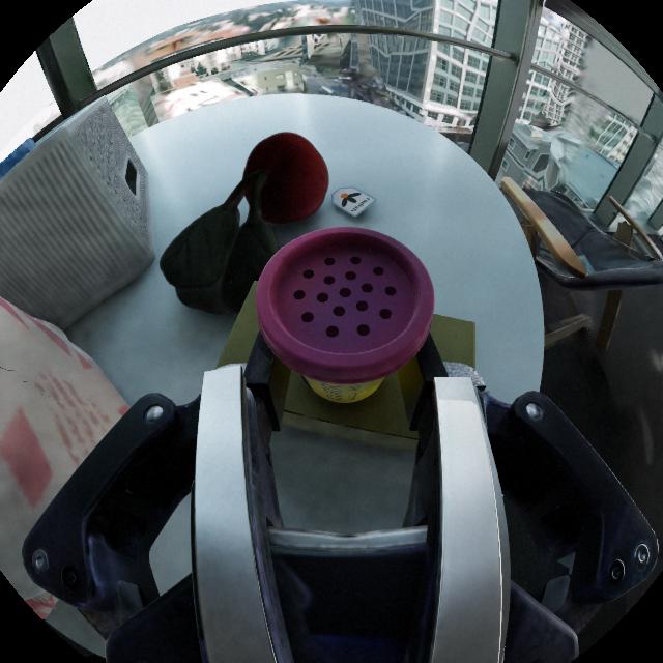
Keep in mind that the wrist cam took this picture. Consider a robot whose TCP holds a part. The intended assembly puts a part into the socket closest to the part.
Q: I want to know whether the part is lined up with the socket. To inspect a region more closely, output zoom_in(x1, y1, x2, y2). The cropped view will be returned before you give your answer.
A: zoom_in(210, 290, 460, 540)
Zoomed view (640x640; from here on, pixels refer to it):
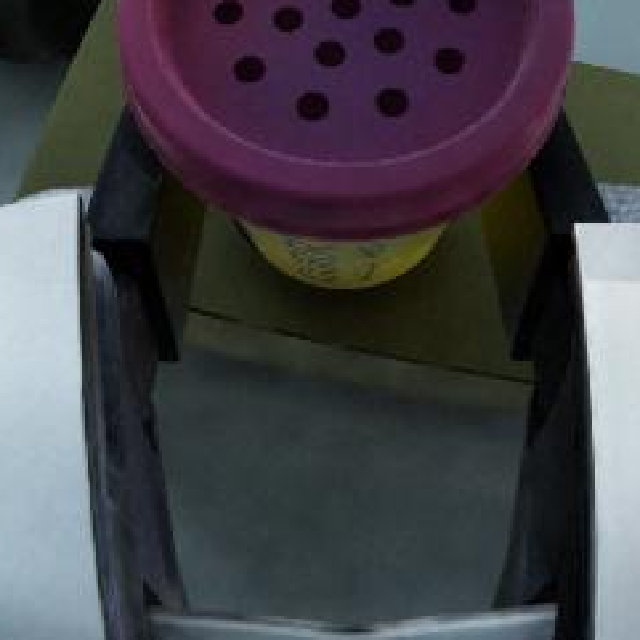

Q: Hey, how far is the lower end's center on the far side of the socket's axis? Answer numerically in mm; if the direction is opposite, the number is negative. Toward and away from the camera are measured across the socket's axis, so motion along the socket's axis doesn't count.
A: -4.9

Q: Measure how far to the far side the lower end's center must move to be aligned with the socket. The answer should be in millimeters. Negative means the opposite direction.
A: +4.9
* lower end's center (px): (344, 186)
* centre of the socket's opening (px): (342, 161)
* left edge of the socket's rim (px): (219, 159)
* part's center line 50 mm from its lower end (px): (345, 11)
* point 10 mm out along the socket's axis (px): (342, 136)
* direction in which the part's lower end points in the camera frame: [0.04, 0.49, 0.87]
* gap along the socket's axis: 0.5 mm
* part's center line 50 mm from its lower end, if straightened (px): (347, 15)
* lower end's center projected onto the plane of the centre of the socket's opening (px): (344, 187)
